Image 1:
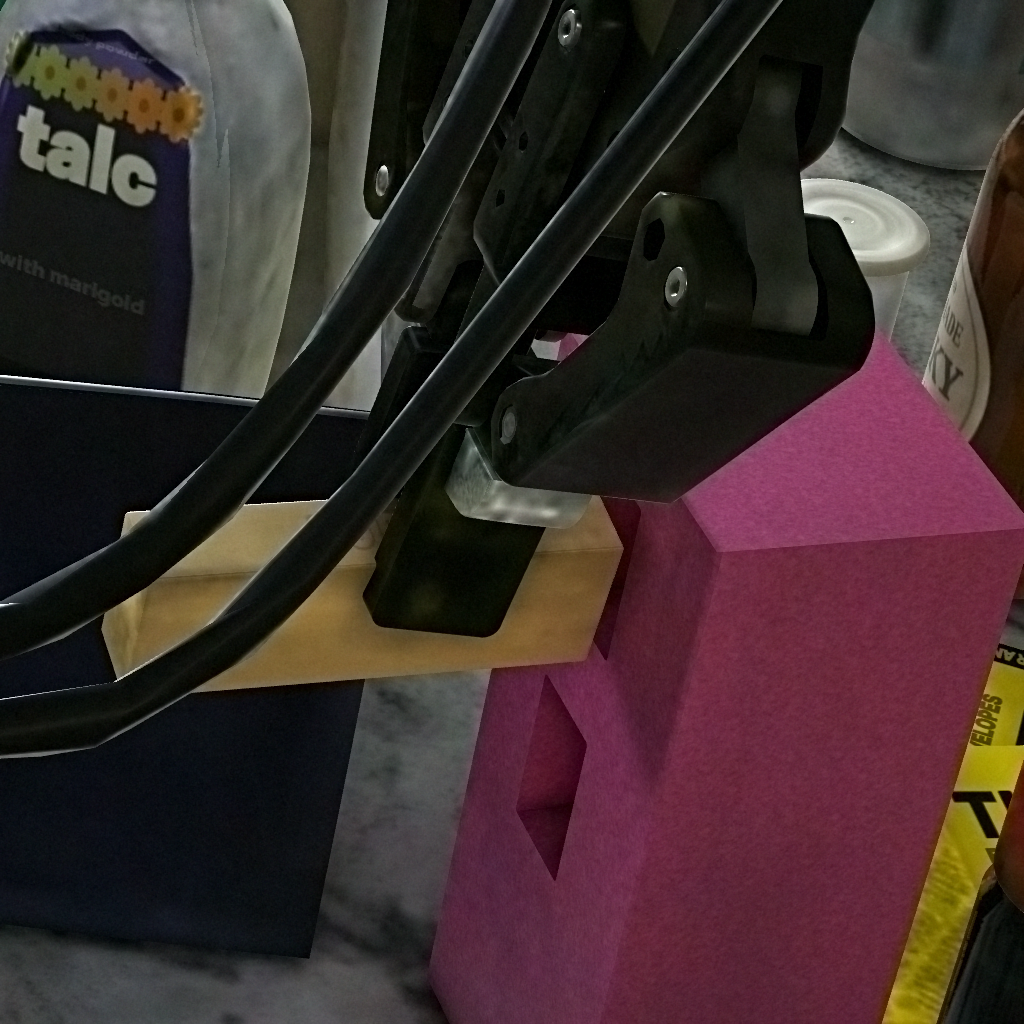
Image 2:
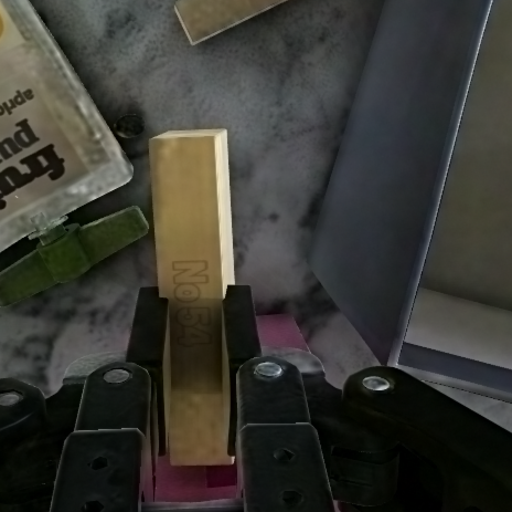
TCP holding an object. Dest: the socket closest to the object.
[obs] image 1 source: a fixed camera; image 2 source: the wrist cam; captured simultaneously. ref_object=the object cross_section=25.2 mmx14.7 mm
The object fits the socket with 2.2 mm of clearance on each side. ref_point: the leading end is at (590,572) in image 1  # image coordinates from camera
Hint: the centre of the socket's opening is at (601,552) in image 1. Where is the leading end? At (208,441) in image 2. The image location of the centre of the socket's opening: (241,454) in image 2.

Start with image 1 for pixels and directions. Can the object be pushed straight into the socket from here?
No. Roll the object 9° counterclockwise, as seen from its back end. Shift the object 3 mm up in the image and 8 mm away from the camera. Then slide it straight in.

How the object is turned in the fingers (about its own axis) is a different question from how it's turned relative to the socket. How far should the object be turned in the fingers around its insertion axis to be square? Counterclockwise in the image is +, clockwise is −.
8°

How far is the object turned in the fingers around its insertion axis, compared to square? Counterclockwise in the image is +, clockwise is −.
-8°
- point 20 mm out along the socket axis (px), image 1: (485,561)
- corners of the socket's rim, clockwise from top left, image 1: (596,441), (641,510), (606,662), (563,591)
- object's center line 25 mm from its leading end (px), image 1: (441,583)
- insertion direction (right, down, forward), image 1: [0.92, -0.07, 0.38]
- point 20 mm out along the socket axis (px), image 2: (236,379)
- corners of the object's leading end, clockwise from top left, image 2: (186,420), (242,419), (233,465), (170,466)
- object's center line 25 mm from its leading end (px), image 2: (202,343)
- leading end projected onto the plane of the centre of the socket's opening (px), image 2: (209,462)
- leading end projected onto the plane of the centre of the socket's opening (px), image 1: (623,570)
